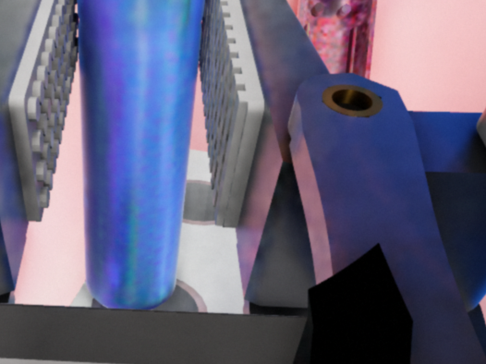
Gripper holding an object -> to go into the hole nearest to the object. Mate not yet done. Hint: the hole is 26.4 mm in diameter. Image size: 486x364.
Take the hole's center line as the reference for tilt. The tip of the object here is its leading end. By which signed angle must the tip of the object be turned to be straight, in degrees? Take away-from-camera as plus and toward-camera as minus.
-2°

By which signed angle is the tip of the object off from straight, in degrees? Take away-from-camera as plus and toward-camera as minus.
+2°

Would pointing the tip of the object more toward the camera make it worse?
No

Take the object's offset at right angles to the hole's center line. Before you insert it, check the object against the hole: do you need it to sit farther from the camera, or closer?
Closer

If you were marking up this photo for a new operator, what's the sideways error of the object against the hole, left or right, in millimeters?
Left, 6 mm

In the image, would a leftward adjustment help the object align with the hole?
No
